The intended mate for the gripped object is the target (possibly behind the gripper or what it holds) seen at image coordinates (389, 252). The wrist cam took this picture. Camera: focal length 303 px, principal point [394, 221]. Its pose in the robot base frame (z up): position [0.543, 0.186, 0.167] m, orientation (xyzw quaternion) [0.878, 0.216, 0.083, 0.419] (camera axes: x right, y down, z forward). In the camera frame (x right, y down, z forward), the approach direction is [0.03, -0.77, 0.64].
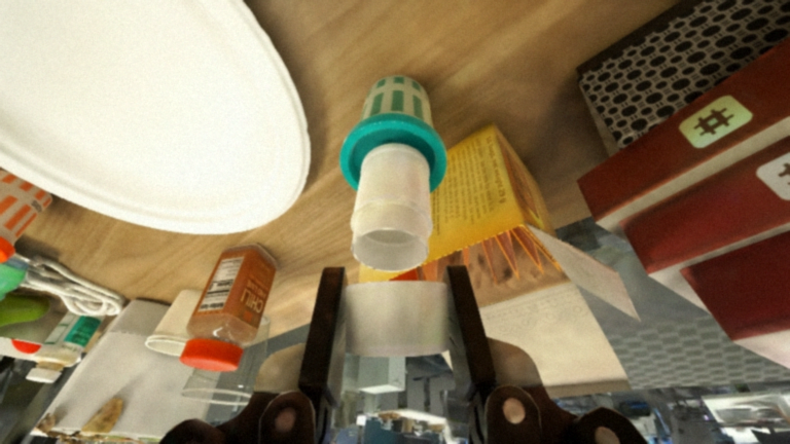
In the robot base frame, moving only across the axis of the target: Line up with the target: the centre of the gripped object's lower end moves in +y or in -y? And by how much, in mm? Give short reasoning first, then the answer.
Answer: Move right ≈ -2.9 mm, along [0.91, 0.42, 0.00]
Move away from the camera ≈ 6.9 mm, along [0.42, -0.91, 0.00]
y: -2.9 × 0.42 + 6.9 × -0.91 = -7.5 mm
Answer: 7.5 mm -y
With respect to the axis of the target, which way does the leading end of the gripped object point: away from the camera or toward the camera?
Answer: toward
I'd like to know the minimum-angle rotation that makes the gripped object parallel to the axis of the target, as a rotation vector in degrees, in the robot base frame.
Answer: [-19, -13, 0]
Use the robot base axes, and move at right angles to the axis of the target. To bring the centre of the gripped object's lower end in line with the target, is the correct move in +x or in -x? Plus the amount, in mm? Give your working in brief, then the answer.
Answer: Move right ≈ -2.9 mm, along [0.91, 0.42, 0.00]
Move away from the camera ≈ 6.9 mm, along [0.42, -0.91, 0.00]
x: -2.9 × 0.91 + 6.9 × 0.42 = 0.3 mm
Answer: 0.3 mm +x
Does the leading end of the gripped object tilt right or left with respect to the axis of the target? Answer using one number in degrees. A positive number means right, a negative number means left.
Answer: -4
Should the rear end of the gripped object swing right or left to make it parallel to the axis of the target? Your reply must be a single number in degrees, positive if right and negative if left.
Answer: -4
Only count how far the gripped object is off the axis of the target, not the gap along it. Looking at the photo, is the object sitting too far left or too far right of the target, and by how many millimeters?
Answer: Too far right, 2.9 mm
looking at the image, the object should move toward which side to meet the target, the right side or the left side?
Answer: the left side
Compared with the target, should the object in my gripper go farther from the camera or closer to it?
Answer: It should go farther from the camera.
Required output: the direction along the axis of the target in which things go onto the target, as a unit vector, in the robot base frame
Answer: [0.00, 0.00, -1.00]
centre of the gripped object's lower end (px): [396, 285]
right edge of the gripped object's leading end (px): [446, 284]
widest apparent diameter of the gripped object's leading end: 100 px
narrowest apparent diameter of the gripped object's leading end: 9 px
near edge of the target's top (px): [390, 228]
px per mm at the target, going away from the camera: 1.5
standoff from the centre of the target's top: 17.5 mm
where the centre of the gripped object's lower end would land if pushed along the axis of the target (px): [398, 242]
